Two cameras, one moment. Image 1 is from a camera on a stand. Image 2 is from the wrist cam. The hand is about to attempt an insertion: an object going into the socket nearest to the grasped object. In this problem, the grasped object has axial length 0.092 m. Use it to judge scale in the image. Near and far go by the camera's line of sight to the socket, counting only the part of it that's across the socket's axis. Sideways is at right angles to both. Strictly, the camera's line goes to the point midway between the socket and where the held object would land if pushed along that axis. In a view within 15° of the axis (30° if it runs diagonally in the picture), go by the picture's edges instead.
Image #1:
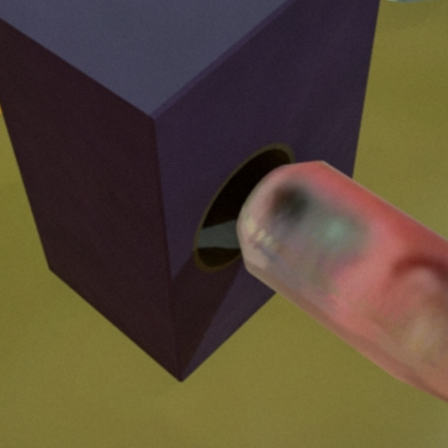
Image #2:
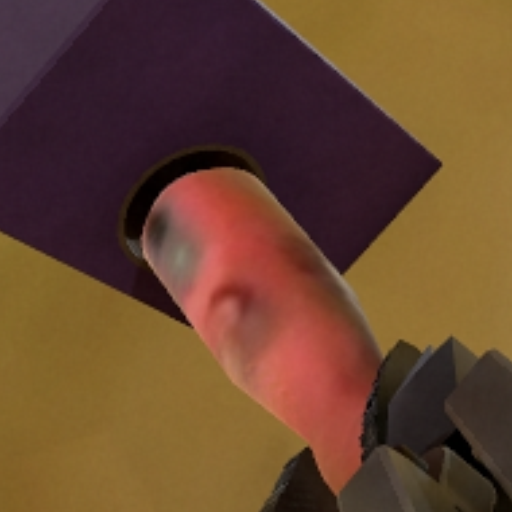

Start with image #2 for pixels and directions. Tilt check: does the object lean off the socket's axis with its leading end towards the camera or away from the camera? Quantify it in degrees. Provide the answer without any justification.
0°

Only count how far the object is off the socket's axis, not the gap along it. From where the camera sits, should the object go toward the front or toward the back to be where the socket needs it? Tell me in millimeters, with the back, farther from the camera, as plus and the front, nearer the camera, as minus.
+3.7 mm

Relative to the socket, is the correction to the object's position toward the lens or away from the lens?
Away from the lens

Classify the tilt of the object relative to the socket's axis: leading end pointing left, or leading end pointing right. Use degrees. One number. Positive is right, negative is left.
+1

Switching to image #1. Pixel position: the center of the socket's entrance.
(245, 208)

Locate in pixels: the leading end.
(265, 202)

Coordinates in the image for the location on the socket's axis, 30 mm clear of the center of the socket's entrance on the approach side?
(398, 312)

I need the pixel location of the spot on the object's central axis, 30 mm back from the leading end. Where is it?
(422, 311)

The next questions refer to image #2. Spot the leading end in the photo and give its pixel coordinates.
(194, 208)

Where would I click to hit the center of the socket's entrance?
(195, 210)

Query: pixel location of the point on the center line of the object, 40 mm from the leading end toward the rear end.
(319, 373)

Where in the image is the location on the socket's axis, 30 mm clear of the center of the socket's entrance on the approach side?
(285, 323)

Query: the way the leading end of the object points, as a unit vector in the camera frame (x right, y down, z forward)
[-0.48, -0.55, 0.69]

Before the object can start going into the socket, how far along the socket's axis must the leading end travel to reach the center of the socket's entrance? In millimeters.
3.2 mm

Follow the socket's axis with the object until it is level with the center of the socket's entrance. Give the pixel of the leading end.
(186, 197)

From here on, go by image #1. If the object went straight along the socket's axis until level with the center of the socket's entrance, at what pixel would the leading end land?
(250, 192)
